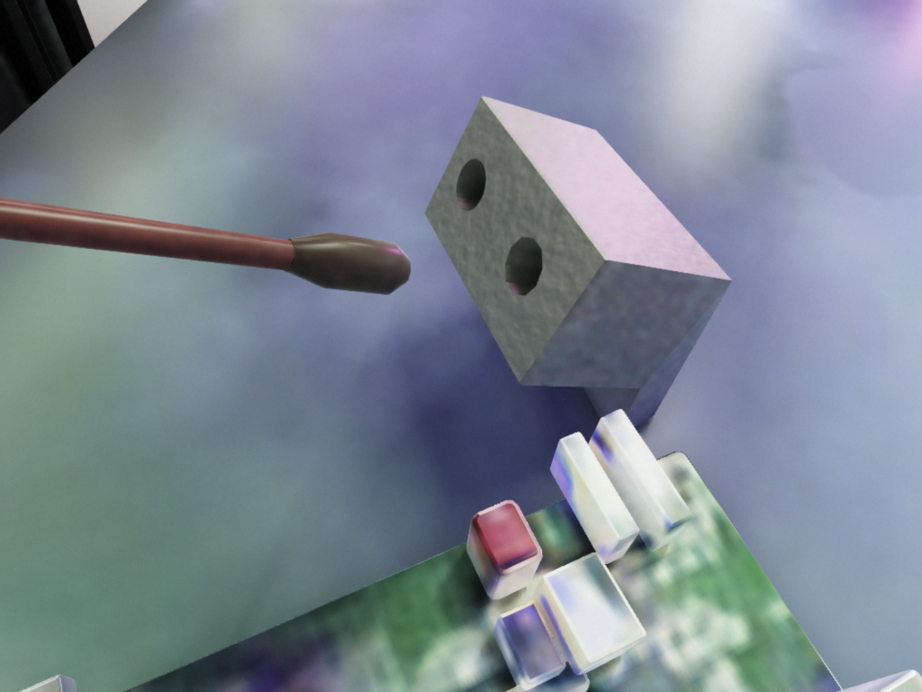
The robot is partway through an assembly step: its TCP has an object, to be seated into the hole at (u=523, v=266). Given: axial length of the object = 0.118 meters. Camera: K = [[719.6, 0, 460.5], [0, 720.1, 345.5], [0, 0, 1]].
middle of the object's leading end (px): (403, 270)
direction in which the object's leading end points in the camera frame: [0.83, 0.05, 0.55]
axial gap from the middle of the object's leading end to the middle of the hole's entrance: 32.4 mm
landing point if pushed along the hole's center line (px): (550, 288)
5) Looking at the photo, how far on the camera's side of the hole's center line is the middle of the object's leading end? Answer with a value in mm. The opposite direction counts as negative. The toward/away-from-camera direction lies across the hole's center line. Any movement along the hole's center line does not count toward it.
9.4
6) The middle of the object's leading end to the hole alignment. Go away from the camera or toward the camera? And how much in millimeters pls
away, 9.4 mm
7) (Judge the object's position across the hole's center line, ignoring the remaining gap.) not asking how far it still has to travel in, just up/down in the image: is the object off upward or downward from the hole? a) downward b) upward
a
